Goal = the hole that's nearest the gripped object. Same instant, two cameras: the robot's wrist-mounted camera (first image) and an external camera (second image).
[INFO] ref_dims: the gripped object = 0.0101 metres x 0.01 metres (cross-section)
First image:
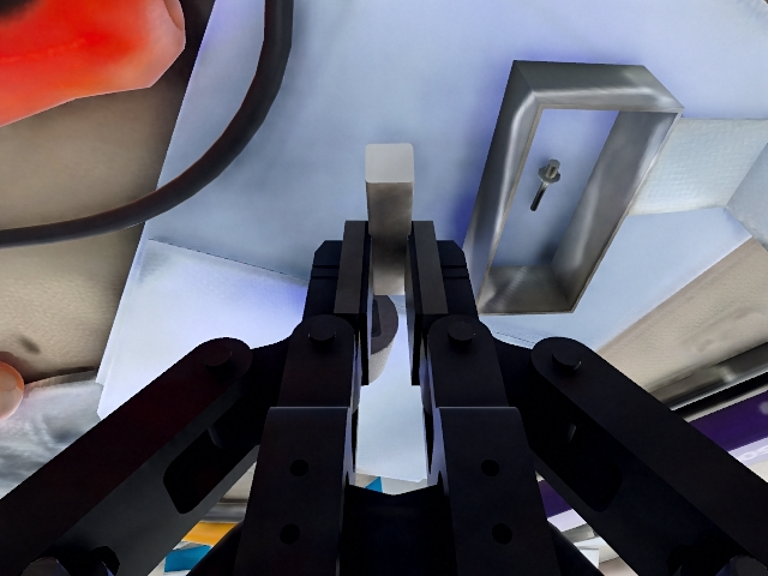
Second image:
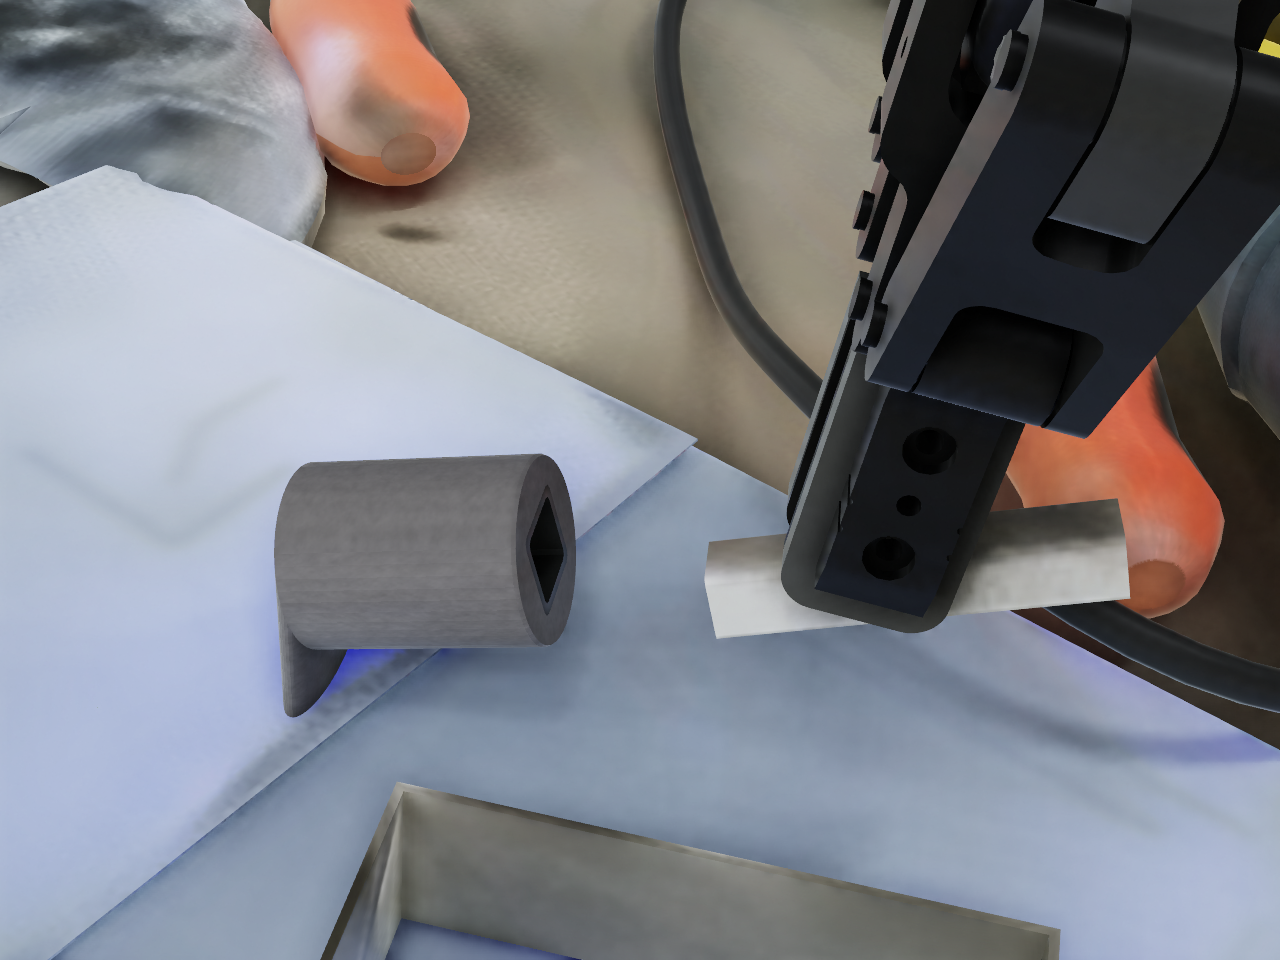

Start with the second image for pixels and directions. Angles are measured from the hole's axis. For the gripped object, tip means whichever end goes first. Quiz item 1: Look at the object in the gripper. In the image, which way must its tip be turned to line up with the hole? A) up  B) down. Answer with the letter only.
A
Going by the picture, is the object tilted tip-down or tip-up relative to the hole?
tip-down
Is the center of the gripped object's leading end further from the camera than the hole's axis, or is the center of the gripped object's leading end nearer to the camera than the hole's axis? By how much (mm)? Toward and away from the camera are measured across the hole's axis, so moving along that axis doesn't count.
nearer, 5.1 mm
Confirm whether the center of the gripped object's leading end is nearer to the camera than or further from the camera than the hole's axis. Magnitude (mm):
nearer, 5.1 mm
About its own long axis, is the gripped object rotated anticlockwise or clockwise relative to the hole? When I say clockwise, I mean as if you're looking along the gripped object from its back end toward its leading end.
clockwise
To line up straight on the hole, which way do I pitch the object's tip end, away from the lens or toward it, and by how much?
Away from the lens, 5°
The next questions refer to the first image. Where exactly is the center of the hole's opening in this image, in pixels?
(358,318)
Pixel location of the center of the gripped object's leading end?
(389,279)
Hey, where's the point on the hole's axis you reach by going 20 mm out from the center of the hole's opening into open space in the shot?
(363,292)
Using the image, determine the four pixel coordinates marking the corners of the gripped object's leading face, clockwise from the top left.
(372,265), (405,264), (406,294), (373,295)
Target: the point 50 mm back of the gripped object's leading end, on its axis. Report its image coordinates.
(389,175)
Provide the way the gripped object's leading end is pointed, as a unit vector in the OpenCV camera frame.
[0.01, 0.43, 0.90]
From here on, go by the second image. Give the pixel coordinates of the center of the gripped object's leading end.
(713,589)
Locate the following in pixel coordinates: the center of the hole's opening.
(547,550)
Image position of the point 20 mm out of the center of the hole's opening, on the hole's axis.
(684,546)
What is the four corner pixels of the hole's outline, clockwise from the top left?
(547,493), (564,554), (546,606), (528,544)
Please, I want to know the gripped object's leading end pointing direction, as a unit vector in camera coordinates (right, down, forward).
[-0.98, 0.11, 0.18]
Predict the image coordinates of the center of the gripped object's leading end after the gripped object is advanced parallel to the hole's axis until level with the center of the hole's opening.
(536,592)
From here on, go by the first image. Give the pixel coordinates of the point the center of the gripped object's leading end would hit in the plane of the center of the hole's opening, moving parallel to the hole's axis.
(381,313)
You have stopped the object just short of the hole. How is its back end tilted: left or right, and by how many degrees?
Left, 6°
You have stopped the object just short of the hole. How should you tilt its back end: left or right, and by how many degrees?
Right, 6°
